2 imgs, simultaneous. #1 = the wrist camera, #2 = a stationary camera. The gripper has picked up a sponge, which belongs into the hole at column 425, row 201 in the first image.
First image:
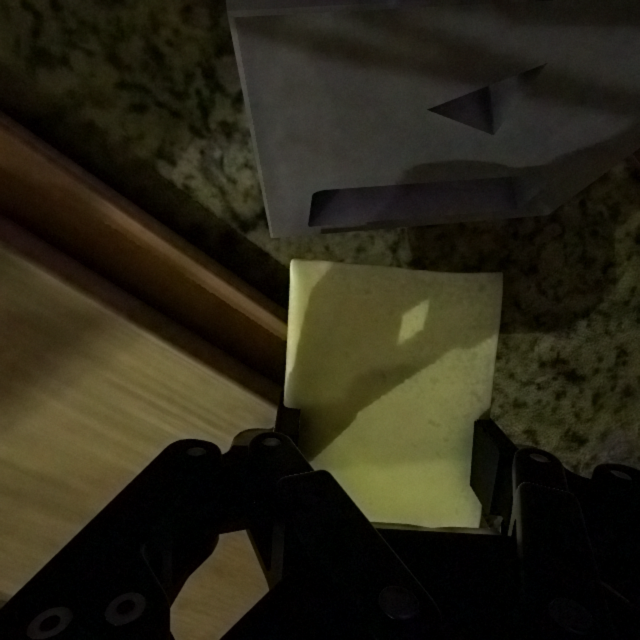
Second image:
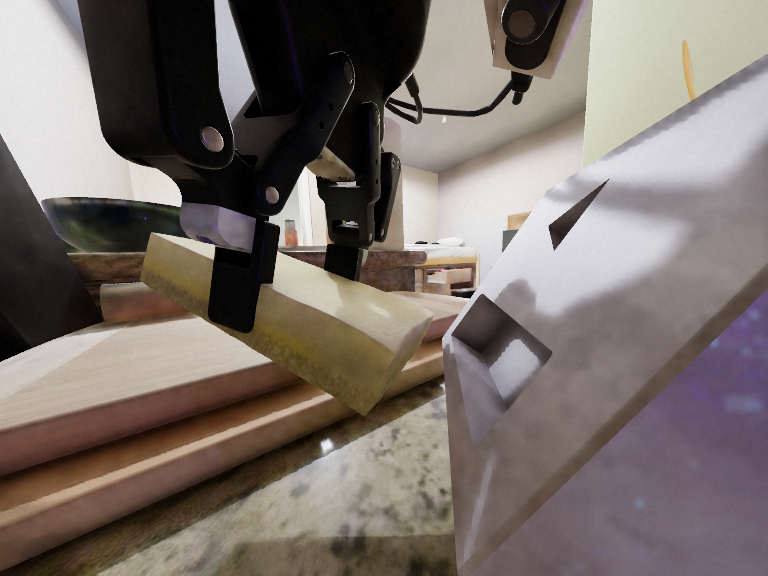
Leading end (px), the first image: [392, 267]
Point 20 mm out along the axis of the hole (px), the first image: [435, 263]
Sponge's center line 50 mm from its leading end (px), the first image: [381, 408]
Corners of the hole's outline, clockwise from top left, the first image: [310, 191], [563, 171], [518, 209], [308, 226]
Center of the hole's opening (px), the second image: [478, 338]
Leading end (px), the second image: [414, 349]
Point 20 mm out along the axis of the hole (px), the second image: [428, 306]
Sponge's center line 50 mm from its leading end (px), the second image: [315, 303]
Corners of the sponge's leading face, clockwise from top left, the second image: [397, 346], [435, 312], [421, 350], [369, 424]
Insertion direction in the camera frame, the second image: [0.84, 0.54, -0.13]
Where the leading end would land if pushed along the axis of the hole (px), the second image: [445, 370]
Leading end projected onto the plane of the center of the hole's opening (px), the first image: [386, 227]
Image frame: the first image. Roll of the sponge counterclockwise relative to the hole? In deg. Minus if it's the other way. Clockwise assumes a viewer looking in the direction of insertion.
1.6
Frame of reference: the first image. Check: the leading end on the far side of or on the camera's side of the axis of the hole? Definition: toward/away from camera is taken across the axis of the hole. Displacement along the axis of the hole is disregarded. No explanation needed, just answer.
Far side
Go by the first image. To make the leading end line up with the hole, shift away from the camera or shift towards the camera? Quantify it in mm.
Towards, 16.3 mm
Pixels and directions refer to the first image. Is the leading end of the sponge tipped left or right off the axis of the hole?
Right
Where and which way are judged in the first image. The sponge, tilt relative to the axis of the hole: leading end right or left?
Right
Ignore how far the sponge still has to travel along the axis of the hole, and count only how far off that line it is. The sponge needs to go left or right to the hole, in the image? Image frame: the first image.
Right
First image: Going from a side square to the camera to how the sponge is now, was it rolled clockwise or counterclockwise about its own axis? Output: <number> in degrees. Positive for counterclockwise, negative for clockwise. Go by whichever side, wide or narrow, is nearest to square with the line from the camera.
-10.4
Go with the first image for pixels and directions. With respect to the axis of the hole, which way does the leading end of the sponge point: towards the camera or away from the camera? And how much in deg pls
Towards, 10.2°
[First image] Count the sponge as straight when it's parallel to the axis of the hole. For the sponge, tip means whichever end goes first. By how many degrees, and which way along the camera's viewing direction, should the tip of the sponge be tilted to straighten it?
10.2° away from the camera
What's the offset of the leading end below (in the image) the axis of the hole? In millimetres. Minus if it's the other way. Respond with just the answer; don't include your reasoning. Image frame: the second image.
16.4
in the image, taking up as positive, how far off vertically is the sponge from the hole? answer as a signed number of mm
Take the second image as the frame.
-16.4 mm
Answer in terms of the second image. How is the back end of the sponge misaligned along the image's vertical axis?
Tilted down
